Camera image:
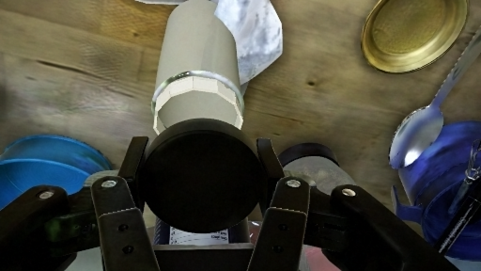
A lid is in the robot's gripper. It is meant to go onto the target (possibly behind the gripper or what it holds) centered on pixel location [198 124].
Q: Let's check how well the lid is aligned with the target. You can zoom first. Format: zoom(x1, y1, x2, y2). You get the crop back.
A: zoom(150, 20, 350, 220)
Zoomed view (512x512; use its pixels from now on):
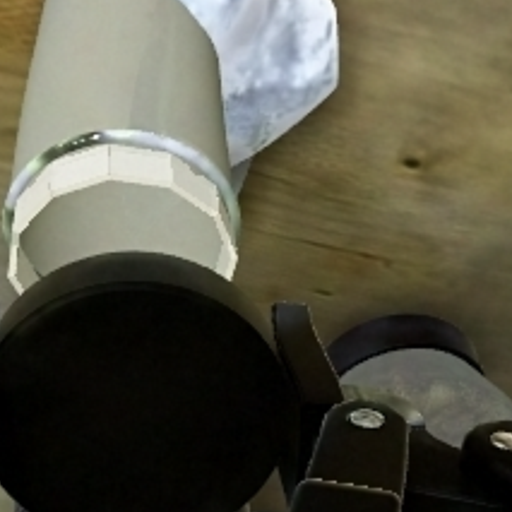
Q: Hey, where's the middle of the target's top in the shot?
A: [123, 267]
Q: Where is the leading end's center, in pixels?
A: [134, 383]
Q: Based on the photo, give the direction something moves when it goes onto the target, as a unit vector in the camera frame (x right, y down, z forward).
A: [-0.08, -0.67, 0.74]
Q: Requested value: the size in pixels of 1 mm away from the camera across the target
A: 3.9
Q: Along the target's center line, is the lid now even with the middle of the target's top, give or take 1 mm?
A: no
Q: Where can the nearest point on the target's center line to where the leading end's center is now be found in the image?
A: [123, 382]
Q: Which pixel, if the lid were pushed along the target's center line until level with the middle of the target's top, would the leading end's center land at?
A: [133, 269]
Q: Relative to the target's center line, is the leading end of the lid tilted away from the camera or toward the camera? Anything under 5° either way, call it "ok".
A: away
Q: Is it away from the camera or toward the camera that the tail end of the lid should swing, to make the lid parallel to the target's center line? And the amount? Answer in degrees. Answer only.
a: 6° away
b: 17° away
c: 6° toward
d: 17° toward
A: b
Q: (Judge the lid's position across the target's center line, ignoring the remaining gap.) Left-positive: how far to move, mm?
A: 2.0 mm
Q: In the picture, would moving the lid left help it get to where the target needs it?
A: Yes
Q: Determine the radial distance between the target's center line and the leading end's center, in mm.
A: 2.0 mm
